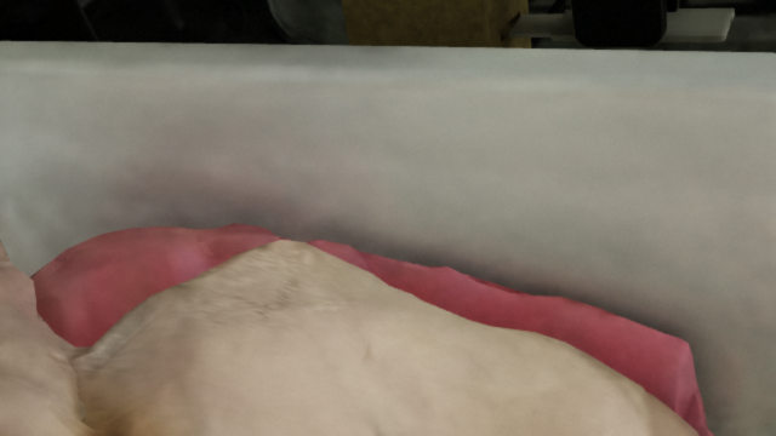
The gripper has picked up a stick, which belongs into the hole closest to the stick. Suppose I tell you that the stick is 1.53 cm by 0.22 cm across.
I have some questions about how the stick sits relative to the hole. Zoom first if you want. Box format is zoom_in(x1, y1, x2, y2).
zoom_in(450, 0, 700, 250)
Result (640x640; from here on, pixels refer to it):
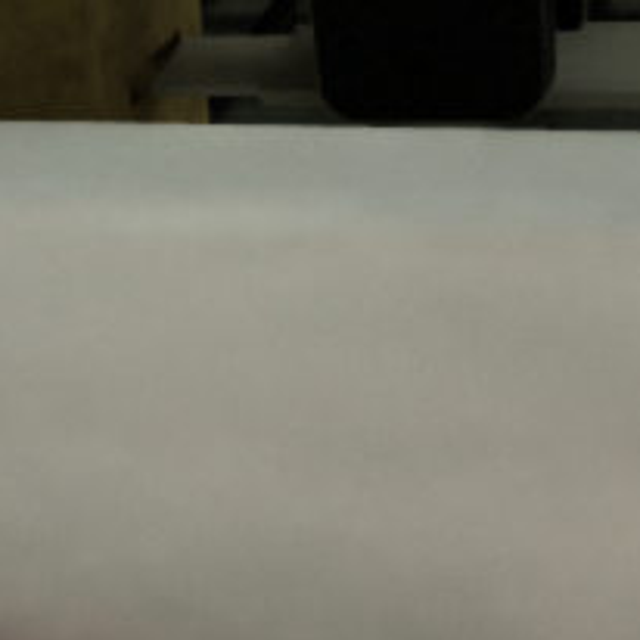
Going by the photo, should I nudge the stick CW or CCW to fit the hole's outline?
Nudge it 6.6° CW.
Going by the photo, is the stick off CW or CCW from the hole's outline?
It's off 6.6° CCW.
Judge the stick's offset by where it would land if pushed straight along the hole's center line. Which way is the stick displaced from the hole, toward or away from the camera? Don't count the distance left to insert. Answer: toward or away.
toward
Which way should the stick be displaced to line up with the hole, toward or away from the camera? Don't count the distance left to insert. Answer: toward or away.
away
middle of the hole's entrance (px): (156, 67)
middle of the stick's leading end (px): (167, 66)
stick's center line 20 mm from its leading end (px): (352, 65)
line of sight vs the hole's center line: 69.6 deg
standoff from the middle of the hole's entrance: 0.2 cm
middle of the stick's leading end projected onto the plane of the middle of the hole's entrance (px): (146, 66)
